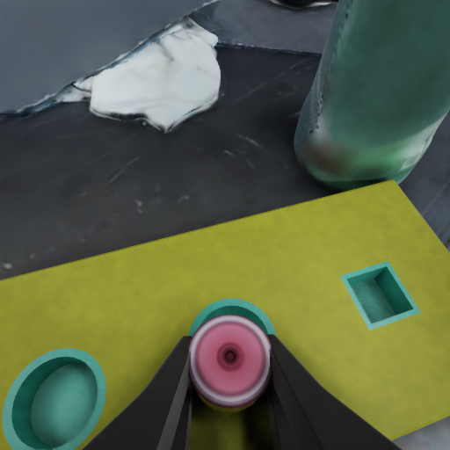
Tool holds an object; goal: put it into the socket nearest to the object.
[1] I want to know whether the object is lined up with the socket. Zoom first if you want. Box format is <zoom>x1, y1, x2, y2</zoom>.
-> <zoom>140, 250, 340, 450</zoom>
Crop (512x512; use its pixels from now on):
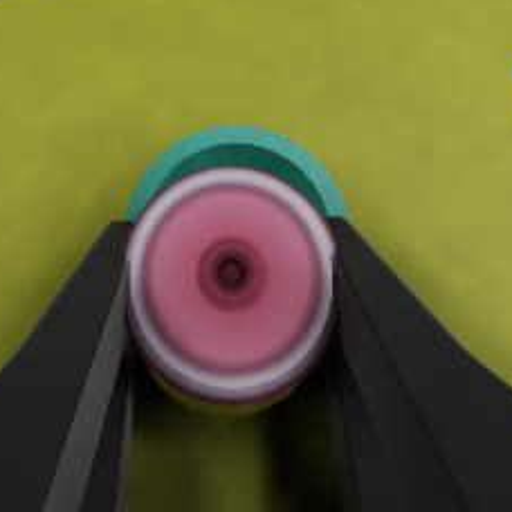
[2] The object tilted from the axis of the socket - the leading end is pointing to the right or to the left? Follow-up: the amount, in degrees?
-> 0.8° right
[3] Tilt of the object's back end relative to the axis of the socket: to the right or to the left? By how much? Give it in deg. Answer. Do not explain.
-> 0.8° left
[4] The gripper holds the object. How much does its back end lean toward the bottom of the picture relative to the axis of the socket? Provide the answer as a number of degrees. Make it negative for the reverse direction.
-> -1.2
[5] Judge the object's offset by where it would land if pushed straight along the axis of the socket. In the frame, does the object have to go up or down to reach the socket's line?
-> It has to go up in the frame.
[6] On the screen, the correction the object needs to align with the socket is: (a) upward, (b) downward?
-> (a) upward
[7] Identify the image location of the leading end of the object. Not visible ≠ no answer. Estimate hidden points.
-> [228, 304]
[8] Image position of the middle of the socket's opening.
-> [237, 235]
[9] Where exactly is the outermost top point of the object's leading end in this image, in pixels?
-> [227, 206]
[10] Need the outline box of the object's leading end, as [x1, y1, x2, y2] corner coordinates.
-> [131, 206, 324, 416]
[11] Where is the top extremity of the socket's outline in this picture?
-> [236, 142]
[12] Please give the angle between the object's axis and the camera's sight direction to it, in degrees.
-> 9.3
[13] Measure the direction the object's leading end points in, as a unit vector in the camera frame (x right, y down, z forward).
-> [-0.01, 0.55, 0.84]
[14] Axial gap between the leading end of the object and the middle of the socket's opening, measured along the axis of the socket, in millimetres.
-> Unclear from nearly end-on: probably 0 to 13 mm. A side view would help.
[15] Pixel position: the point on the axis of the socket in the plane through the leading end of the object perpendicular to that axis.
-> [238, 231]
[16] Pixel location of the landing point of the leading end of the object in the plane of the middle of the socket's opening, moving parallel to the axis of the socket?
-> [227, 307]
